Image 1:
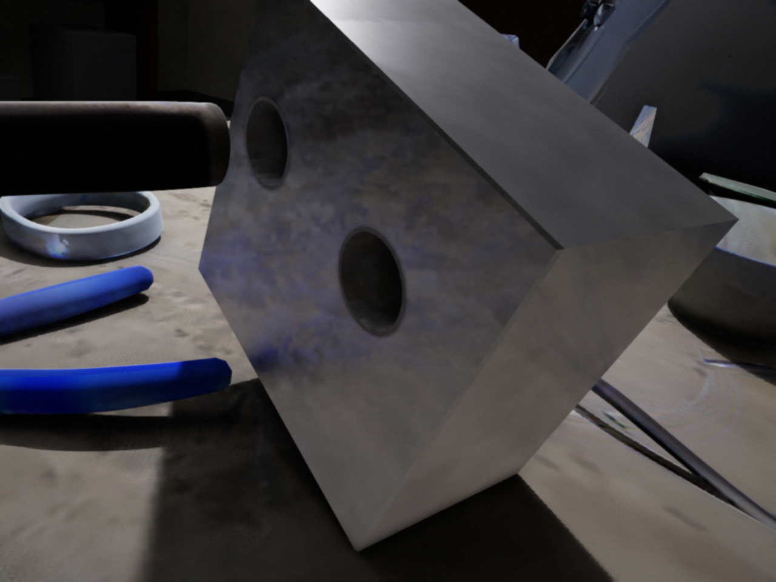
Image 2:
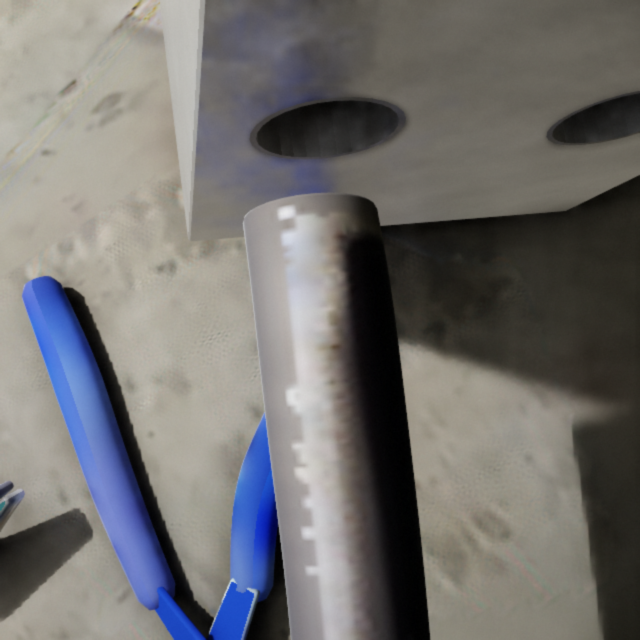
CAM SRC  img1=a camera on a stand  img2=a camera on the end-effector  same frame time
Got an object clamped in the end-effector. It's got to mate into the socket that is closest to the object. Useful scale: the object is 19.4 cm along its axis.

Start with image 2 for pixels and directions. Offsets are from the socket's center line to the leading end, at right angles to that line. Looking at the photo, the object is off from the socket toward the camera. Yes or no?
No

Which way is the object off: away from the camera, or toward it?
away

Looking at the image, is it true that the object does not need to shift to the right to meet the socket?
No

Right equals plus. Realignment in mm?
4.0 mm

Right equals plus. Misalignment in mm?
-4.0 mm
